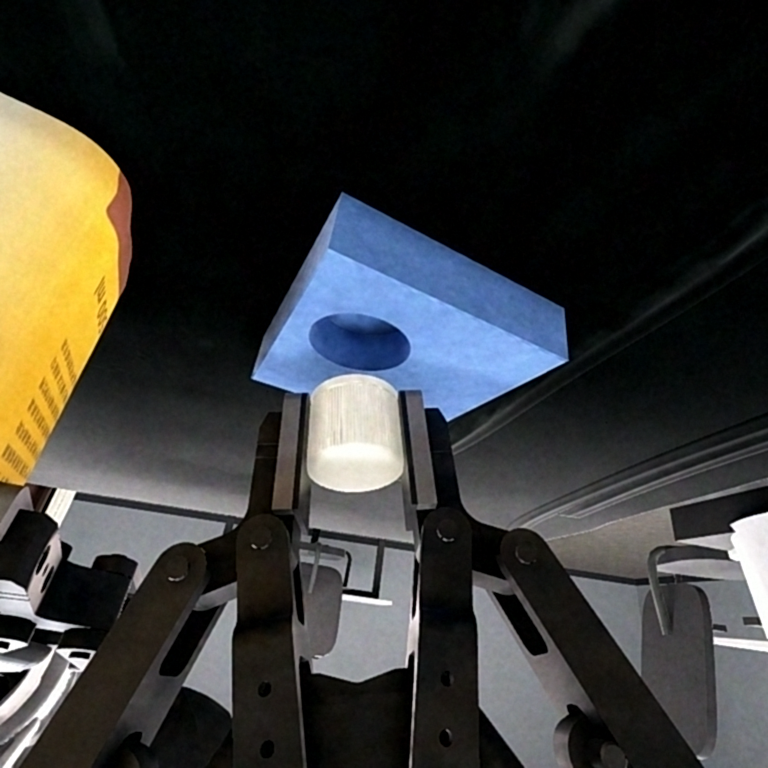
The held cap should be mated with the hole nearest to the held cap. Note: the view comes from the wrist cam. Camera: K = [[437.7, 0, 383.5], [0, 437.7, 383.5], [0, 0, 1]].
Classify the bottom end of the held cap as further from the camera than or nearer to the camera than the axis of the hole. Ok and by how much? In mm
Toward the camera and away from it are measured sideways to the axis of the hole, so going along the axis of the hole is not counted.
15 mm further

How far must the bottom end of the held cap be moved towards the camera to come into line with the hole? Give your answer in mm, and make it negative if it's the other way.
15

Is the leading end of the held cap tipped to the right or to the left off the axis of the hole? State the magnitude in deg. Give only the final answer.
9° left

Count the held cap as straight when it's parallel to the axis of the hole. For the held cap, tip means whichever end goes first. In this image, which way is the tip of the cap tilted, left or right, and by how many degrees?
Left, 9 degrees

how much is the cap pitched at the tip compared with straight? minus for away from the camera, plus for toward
-12°

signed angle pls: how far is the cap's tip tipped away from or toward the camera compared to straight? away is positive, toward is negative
+12°

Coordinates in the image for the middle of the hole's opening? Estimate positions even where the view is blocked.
(359, 345)

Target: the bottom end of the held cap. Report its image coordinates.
(354, 402)

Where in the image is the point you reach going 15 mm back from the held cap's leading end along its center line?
(355, 441)

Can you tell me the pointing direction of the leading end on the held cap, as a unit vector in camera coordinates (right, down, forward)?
[-0.06, -0.78, 0.63]

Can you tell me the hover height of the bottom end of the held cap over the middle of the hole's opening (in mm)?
13

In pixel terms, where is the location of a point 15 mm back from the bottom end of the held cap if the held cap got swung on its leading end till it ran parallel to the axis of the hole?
(347, 445)

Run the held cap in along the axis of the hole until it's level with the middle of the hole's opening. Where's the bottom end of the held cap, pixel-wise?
(360, 368)
